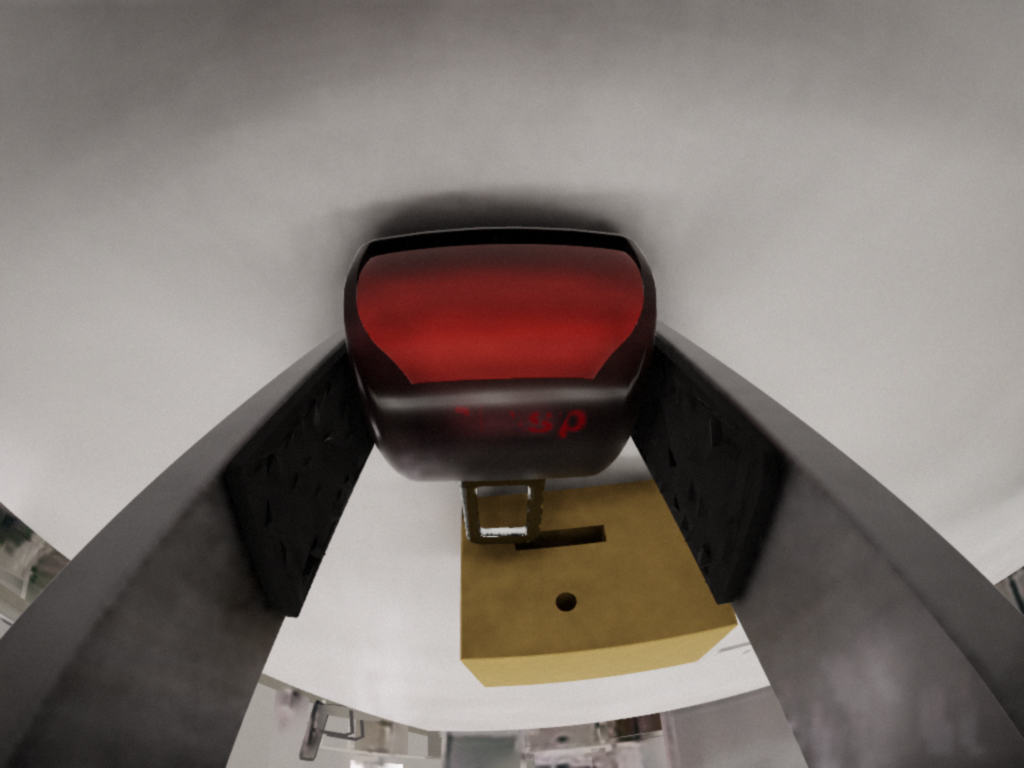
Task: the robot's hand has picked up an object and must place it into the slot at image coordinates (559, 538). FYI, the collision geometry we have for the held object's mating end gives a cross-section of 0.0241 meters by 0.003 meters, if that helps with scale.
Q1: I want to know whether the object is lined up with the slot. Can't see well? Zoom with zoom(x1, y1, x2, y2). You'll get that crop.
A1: zoom(330, 260, 690, 620)
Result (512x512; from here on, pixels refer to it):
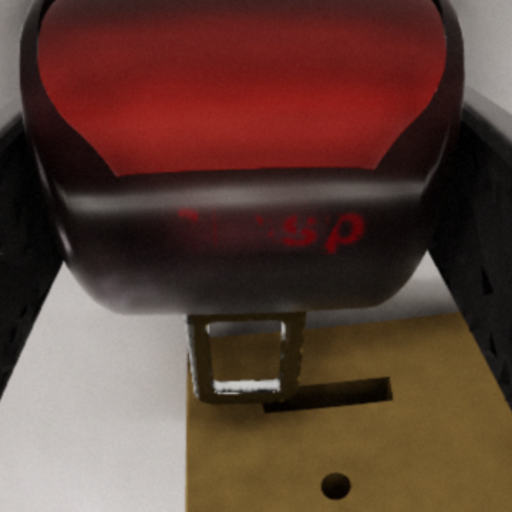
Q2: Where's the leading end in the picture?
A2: (246, 398)
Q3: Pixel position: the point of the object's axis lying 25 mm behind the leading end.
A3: (245, 326)
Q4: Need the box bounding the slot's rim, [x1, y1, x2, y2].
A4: [259, 376, 393, 412]
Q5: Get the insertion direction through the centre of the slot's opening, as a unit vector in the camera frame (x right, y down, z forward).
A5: [0.09, 0.71, 0.69]
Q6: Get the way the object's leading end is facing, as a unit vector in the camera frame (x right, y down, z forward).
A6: [-0.01, 0.75, 0.66]
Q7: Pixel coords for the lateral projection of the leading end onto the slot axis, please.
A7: (325, 392)
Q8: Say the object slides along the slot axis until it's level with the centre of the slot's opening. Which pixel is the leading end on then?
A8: (247, 401)
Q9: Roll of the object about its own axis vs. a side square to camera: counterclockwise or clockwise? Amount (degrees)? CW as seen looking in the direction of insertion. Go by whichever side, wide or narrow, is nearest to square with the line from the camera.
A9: 1° counterclockwise
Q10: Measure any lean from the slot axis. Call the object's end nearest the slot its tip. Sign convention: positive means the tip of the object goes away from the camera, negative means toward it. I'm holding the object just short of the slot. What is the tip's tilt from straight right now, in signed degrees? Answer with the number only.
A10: -2
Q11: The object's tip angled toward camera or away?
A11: toward
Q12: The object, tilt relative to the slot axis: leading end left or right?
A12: left
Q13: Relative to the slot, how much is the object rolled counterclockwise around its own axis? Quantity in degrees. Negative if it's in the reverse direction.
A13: 0
